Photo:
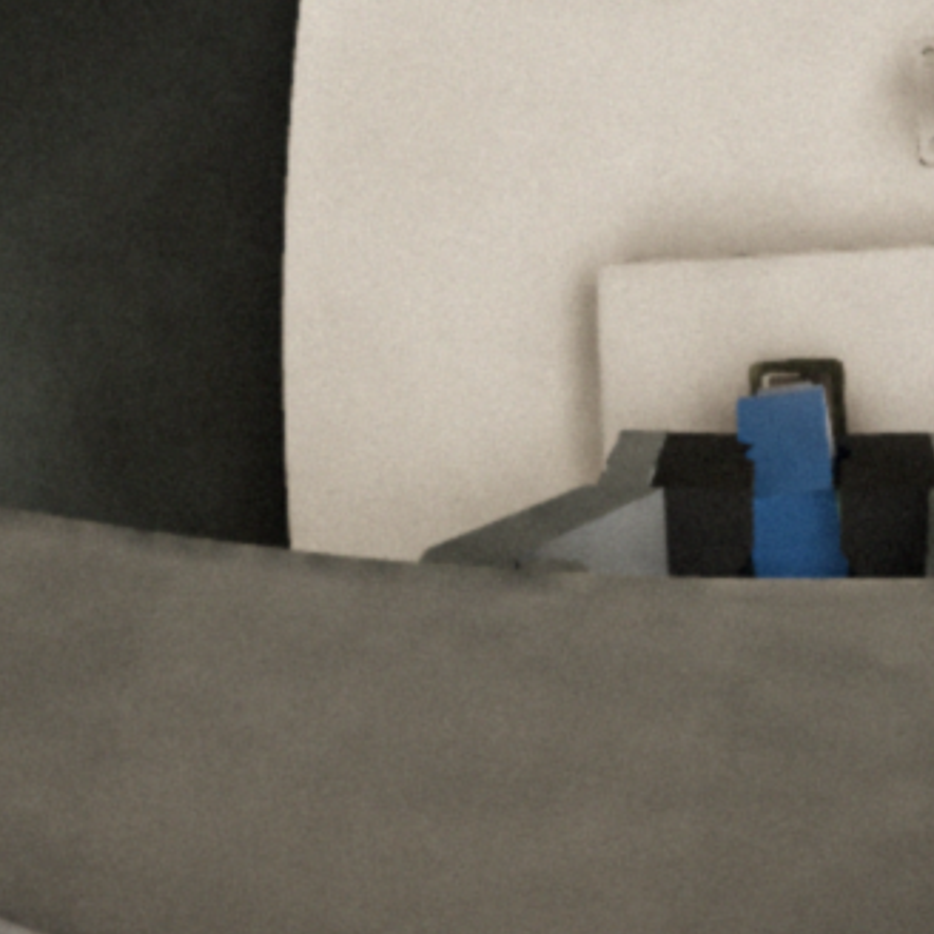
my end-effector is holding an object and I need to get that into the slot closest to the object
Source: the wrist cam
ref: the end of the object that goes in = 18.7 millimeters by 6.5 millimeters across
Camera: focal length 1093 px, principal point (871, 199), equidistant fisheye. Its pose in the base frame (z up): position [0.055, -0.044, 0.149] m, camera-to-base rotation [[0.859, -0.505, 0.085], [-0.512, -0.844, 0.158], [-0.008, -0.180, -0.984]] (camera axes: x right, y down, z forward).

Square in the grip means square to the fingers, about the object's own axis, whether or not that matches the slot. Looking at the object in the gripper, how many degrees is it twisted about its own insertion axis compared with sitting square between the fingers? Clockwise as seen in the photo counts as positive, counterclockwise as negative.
-10°
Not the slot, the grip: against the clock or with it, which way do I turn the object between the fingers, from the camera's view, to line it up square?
with
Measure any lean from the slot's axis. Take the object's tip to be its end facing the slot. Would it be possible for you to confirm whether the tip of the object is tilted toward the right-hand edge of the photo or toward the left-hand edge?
It is tilted toward the left-hand edge.
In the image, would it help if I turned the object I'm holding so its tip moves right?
Yes
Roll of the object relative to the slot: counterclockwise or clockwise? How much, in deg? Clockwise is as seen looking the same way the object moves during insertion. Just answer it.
6° counterclockwise
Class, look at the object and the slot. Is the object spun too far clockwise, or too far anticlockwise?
anticlockwise
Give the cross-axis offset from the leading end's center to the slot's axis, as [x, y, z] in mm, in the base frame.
[0.2, 0.1, 0.0]
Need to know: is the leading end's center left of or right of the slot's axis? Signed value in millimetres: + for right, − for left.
0
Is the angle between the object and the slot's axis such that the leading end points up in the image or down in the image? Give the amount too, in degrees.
14° up
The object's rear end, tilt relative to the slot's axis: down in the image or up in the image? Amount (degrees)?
14° down
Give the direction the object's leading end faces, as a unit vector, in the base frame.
[0.07, 0.24, -0.97]
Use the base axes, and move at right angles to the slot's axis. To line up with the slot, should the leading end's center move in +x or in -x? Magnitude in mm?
0 mm
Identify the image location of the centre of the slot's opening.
(800, 456)
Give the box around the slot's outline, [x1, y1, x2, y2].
[760, 370, 840, 540]
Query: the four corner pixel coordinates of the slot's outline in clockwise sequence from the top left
(760, 374), (831, 370), (840, 537), (769, 540)
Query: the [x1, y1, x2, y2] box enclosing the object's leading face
[756, 380, 837, 534]
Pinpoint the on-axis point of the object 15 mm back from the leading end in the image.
(796, 501)
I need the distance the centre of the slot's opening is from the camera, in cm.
13.4 cm
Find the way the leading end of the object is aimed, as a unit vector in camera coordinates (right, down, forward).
[-0.06, -0.07, 1.00]
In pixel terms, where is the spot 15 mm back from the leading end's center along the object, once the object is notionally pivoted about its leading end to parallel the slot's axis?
(786, 467)
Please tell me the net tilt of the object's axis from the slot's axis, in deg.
15
